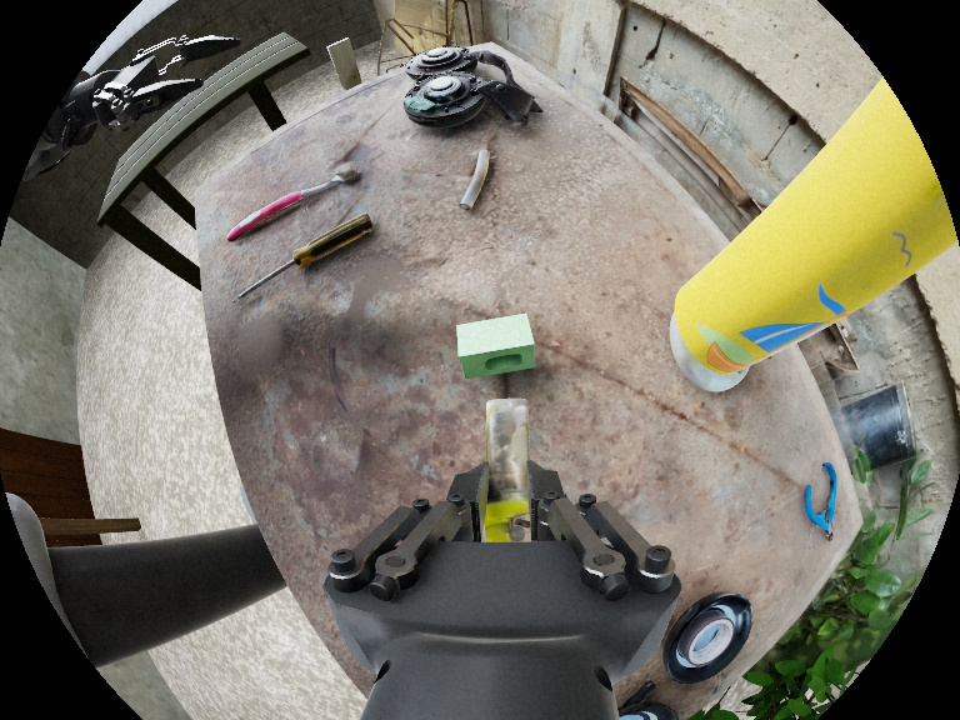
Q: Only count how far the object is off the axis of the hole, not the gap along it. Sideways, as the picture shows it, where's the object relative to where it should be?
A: Too far left

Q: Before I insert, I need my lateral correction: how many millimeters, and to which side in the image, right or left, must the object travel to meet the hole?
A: 2.5 mm, right

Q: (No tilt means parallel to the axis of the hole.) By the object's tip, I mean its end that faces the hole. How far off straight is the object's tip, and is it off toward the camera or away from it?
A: 3°, toward the camera

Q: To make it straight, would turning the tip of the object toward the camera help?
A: No

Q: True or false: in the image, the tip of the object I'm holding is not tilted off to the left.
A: True

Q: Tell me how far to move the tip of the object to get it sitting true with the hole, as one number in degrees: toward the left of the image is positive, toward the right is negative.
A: 6°

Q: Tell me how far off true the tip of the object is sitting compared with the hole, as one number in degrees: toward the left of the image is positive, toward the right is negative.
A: -6°
